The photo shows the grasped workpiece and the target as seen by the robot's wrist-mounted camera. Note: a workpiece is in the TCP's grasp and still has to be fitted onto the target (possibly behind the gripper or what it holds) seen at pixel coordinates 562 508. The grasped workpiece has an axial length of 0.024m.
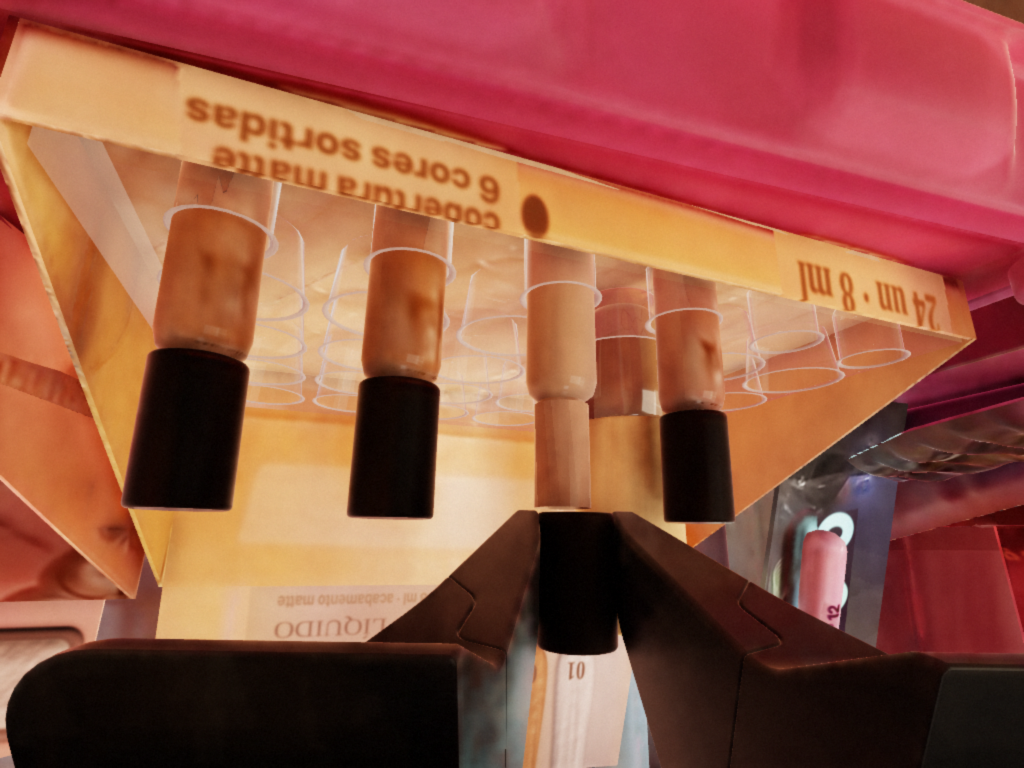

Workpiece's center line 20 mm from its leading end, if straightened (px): [577, 625]
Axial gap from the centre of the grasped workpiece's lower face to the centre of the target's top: 0.9 mm
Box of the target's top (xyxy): [533, 506, 591, 509]
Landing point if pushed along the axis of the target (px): [575, 508]
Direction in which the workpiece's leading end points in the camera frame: [0.01, -0.96, 0.27]
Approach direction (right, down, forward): [0.01, -0.96, 0.28]
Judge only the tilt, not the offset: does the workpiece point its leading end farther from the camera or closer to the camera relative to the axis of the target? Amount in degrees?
Closer, 1°
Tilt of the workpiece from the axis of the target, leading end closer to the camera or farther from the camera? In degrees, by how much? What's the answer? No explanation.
Closer, 1°
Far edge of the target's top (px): [562, 509]
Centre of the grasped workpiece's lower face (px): [575, 512]
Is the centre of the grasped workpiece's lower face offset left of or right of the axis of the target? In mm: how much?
Right, 2.5 mm
